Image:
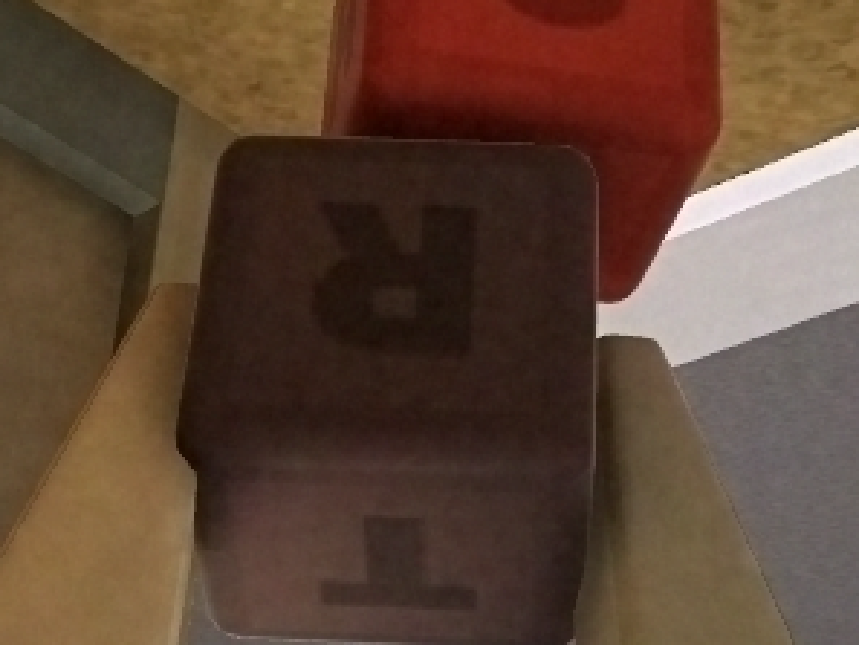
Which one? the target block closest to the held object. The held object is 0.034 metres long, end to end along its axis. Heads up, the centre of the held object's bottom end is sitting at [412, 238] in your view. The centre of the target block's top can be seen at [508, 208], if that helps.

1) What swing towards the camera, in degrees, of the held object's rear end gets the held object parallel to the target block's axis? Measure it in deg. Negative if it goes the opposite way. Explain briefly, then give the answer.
Leading end at [412, 238]
30 mm back along its center line: [389, 518]
If it were straight, that would be at [392, 533]
The difference has a component of 12.9 px nearer to the camera
At about 4.96 px/mm, that's 12.9 / 4.96 = 2.6 mm
Its rear end leans asin(2.6 / 30) = 5° that way, so its leading end points further from the camera
Answer: -5
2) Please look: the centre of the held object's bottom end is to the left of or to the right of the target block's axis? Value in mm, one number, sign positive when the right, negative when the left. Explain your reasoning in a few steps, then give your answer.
Leading end at [412, 238], target block at [508, 208]
Gap along the axis ≈ 4.1 mm
Pushed straight on, it lands at [414, 201]
Its miss has a component of 93.8 px to the left
Scale that way ≈ 10.41 px/mm
Offset = 93.8 / 10.41 = 9.0 mm
Answer: -9.0
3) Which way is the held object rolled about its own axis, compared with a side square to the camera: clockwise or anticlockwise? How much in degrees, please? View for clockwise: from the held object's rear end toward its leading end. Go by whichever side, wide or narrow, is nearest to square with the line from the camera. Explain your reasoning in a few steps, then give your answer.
Across its leading end, its midline runs from [239, 232] to [585, 244]
Square to the camera, that would run from [239, 224] to [585, 251]
So it's rolled about 4° anticlockwise
Answer: anticlockwise, 4°
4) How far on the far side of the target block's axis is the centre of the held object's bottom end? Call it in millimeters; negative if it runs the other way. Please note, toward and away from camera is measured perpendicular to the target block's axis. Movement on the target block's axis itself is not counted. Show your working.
Leading end at [412, 238], target block at [508, 208]
Gap along the axis ≈ 4.1 mm
Pushed straight on, it lands at [414, 201]
Its miss has a component of 2.0 px nearer to the camera
Scale that way ≈ 5.63 px/mm
Offset = 2.0 / 5.63 = 0.4 mm
Answer: -0.4
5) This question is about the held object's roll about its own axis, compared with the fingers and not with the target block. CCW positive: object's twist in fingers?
+8°
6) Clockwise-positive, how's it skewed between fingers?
-8°
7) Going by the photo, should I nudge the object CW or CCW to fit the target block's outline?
Nudge it 13° CW.
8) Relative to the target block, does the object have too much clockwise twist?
No.
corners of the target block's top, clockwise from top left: [373, 88], [719, 143], [625, 313], [316, 267]
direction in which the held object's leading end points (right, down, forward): [0.06, -0.73, 0.68]
